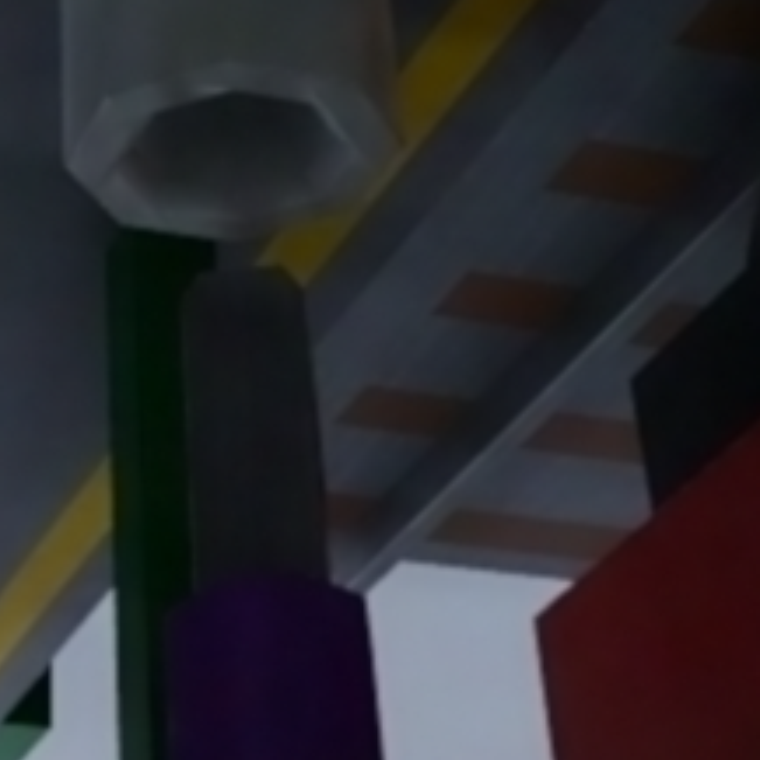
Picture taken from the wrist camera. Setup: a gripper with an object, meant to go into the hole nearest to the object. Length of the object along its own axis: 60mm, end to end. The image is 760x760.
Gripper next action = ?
Swing the object's tail end 7 degrees away from the camera, pivoting on its leading end. Then slide it straight in.
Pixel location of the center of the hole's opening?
x=234, y=157
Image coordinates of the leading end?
x=245, y=290
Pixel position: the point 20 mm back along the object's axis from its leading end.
x=264, y=562
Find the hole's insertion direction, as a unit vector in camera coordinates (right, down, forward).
[-0.04, -0.76, 0.65]
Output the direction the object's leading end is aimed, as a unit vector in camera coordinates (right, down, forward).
[-0.04, -0.68, 0.73]
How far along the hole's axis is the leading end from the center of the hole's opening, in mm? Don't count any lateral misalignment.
10.7 mm
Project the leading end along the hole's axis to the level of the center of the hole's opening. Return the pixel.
x=236, y=152
